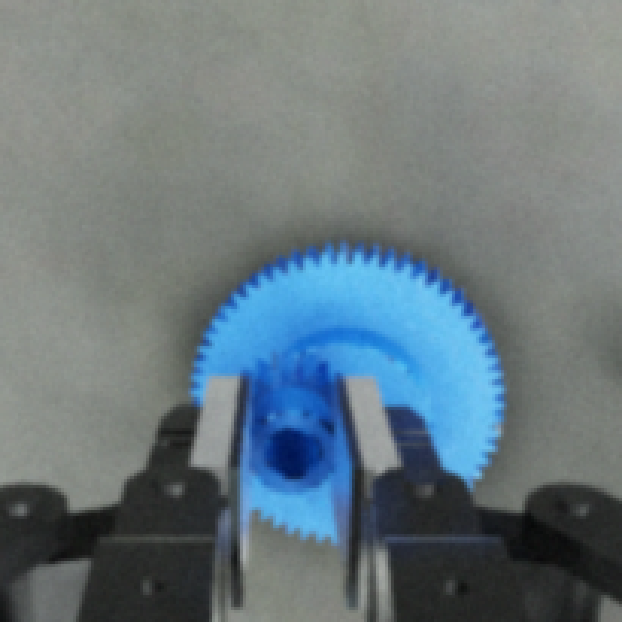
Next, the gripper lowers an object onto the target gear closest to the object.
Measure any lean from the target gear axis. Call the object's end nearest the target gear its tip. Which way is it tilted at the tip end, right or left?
left

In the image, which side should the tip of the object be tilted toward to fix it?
Right

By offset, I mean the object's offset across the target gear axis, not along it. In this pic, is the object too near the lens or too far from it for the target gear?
Too near

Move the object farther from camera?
Yes

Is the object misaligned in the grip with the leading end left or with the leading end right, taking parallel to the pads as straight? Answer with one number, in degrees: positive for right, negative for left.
-1
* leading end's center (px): (289, 405)
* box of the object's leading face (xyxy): [229, 348, 349, 459]
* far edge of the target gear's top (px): (326, 505)
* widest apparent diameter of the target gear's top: 177 px
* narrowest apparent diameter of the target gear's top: 162 px
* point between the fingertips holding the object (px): (292, 448)
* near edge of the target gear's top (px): (360, 345)
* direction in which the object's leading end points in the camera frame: [-0.03, -0.29, 0.96]
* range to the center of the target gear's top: 17.9 cm
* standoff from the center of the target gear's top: 2.6 mm
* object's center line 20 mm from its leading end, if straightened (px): (276, 451)
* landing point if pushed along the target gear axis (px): (291, 400)
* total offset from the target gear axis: 11.0 mm
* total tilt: 7 deg
